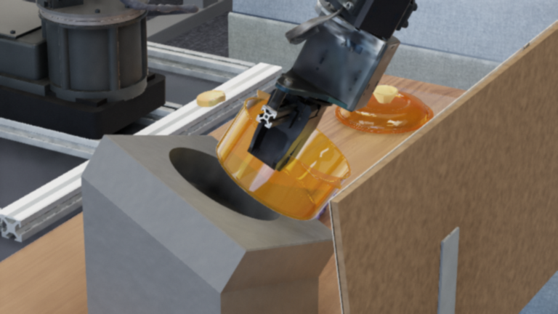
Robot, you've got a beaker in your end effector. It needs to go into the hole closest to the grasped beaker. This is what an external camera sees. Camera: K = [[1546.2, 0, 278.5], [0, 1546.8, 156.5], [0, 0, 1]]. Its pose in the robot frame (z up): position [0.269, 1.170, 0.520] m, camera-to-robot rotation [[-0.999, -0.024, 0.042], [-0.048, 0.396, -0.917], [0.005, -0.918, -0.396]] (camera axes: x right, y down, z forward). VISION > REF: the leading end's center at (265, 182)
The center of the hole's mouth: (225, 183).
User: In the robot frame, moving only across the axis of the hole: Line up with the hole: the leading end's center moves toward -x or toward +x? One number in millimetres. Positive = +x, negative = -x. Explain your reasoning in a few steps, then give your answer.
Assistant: Move to the right ≈ -22.4 mm, along [-0.87, 0.15, -0.47]
Move away from the viewer ≈ -12.9 mm, along [-0.09, -0.98, -0.16]
x: -22.4 × -0.87 + -12.9 × -0.09 = 20.6 mm
Answer: 20.6
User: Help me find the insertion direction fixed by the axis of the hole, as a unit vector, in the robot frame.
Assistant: [0.49, 0.10, -0.87]
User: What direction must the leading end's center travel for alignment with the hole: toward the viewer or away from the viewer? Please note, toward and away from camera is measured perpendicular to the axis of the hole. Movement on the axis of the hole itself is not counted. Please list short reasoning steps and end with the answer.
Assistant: Leading end at (265, 182), hole at (225, 183)
Gap along the axis ≈ 10.7 mm
Pushed straight in, it lands at (257, 195)
Its miss has a component of 6.0 px away from the viewer
Scale that way ≈ 0.47 px/mm
Offset = 6.0 / 0.47 = 12.8 mm
Answer: toward
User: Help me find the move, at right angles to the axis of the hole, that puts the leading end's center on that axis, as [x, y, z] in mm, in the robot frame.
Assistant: [20.6, 9.2, 12.6]
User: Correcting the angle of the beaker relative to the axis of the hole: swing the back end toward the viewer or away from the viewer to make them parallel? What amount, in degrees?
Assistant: away, 2°
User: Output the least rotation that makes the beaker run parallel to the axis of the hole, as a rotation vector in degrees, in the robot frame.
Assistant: [2, 4, 2]
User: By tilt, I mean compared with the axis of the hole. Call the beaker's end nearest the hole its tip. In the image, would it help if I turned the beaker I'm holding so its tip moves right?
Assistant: Yes
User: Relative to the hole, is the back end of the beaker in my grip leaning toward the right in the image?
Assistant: Yes
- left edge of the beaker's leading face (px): (216, 147)
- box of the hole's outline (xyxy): [169, 147, 280, 220]
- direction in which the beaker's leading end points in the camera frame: [-0.56, 0.77, 0.31]
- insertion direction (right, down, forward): [-0.50, 0.82, 0.28]
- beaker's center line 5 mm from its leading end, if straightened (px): (269, 176)
